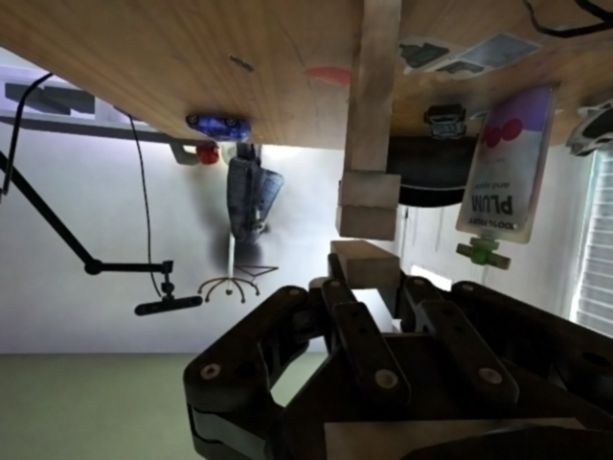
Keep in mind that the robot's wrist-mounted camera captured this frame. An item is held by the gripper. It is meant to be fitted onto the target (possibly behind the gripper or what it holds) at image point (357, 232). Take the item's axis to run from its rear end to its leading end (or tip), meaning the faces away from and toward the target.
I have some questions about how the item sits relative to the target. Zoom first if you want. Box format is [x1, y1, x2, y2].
[310, 210, 410, 310]
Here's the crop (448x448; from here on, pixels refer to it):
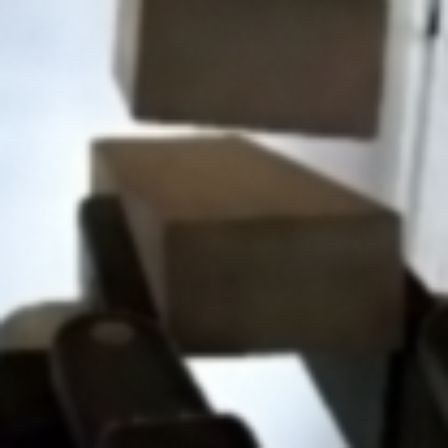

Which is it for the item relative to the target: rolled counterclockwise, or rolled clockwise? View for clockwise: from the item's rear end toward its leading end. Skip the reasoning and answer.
Clockwise

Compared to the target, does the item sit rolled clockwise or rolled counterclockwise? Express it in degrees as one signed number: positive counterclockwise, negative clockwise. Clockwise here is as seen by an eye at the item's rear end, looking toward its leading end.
-5

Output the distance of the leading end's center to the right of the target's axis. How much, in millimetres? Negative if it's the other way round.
+0.4

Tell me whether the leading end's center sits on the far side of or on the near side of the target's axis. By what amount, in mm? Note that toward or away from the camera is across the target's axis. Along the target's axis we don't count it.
Unclear from this view: somewhere between 23.0 mm to the near side and 8.0 mm to the far side. A closer look or another angle would help.
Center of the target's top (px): [213, 102]
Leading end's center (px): [211, 166]
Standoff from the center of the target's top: 8.5 mm
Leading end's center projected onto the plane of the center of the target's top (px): [216, 102]
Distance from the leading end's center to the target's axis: 0.5 mm
